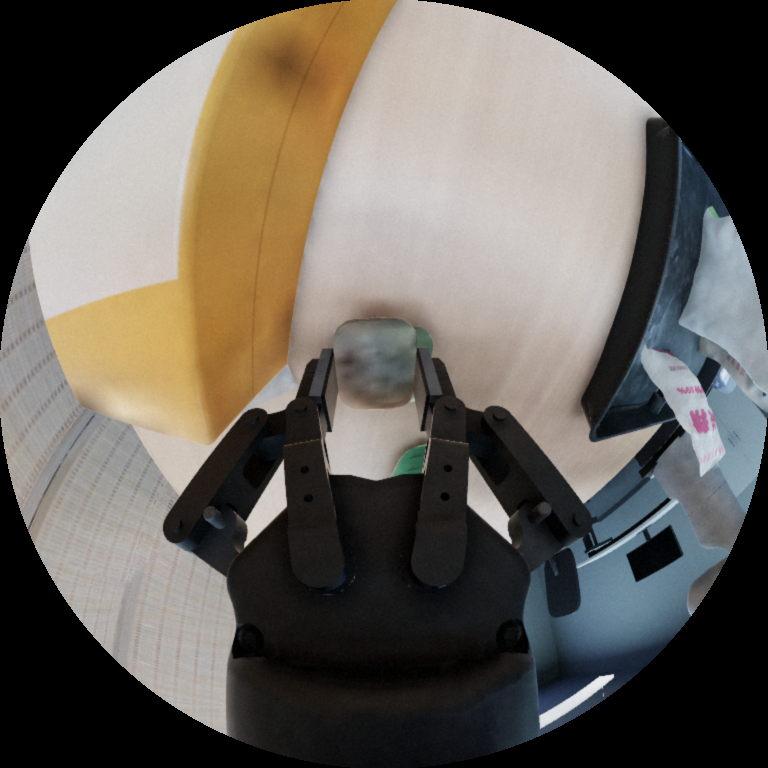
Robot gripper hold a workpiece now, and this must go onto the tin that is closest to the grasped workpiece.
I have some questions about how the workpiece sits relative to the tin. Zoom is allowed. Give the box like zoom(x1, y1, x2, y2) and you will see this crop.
zoom(240, 220, 470, 450)
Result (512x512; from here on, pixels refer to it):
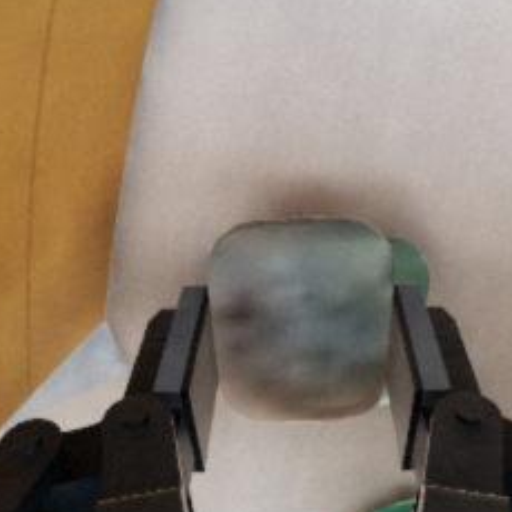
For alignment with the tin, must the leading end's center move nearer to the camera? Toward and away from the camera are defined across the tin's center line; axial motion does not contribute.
No
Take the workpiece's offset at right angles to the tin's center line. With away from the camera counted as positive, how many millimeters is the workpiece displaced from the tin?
-18.5 mm
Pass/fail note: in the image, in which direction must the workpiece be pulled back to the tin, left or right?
Right
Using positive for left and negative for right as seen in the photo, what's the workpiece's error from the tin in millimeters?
+12.8 mm
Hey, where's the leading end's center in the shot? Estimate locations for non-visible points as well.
(300, 325)
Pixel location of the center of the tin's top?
(354, 333)
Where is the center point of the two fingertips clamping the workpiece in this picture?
(301, 331)
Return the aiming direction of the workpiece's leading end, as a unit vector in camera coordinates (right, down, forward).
[-0.03, -0.61, 0.79]
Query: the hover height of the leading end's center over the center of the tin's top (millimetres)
20.6 mm
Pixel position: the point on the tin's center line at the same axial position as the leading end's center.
(362, 382)
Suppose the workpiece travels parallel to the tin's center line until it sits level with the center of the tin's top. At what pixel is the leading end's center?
(299, 279)
